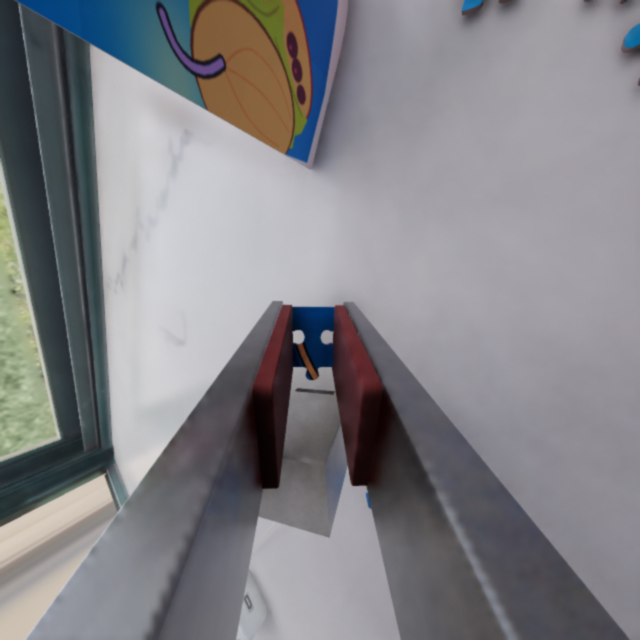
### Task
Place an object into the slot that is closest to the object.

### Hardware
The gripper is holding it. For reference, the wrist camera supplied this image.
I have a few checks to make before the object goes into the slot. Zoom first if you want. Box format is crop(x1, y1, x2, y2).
crop(190, 240, 400, 450)
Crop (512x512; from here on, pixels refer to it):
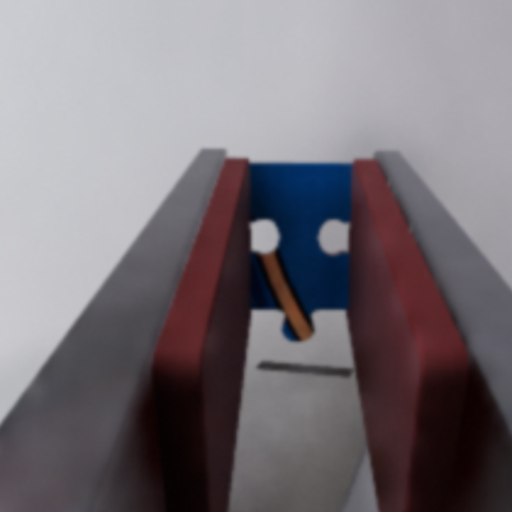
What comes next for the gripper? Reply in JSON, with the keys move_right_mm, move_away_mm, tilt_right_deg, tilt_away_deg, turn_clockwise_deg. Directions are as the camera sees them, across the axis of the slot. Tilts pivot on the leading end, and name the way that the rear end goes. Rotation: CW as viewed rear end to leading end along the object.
{"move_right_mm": 0.6, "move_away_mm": 11.4, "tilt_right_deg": -4, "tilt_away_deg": 0, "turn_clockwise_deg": 21}
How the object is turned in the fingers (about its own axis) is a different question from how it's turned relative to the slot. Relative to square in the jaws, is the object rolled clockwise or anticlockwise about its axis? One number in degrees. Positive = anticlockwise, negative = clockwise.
+0.1
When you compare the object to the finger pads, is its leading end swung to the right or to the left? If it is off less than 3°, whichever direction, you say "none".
none
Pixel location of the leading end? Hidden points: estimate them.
[297, 339]
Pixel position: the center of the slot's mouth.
[303, 368]
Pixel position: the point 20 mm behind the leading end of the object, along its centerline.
[299, 198]
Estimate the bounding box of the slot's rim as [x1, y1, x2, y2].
[254, 361, 354, 377]
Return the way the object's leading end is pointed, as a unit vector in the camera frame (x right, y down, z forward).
[-0.01, 0.99, 0.12]
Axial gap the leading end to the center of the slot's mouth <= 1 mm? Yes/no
no
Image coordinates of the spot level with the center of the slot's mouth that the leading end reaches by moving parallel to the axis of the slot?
[302, 405]
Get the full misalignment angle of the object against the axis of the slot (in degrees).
4.5°
